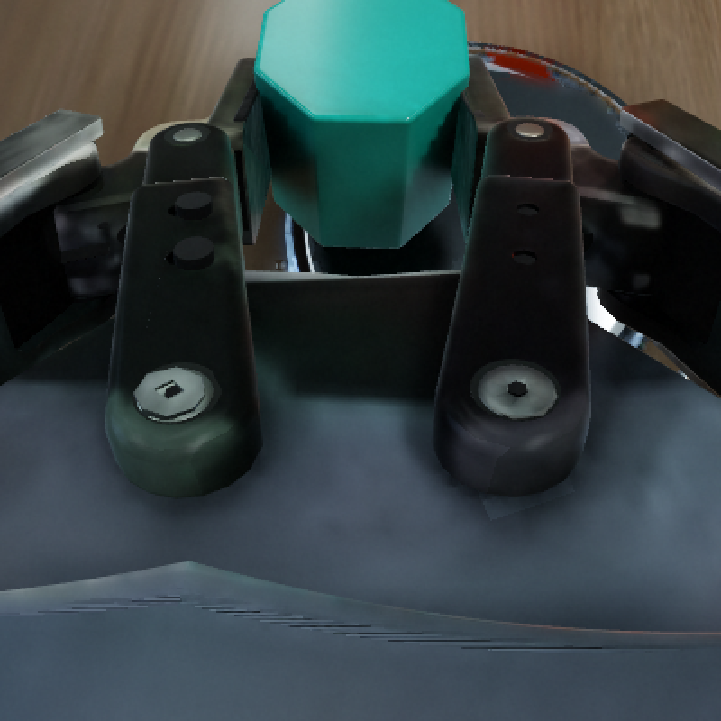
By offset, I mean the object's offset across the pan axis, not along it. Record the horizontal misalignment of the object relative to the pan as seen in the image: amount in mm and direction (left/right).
30.5 mm left
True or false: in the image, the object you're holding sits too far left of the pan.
True
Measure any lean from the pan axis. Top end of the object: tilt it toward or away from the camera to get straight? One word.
toward
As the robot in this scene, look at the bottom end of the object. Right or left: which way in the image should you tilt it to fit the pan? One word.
left
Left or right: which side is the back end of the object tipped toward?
Left
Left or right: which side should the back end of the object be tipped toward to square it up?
Right
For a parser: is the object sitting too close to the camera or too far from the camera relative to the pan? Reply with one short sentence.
It is too close to the camera.
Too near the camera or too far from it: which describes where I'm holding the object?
Too near the camera.
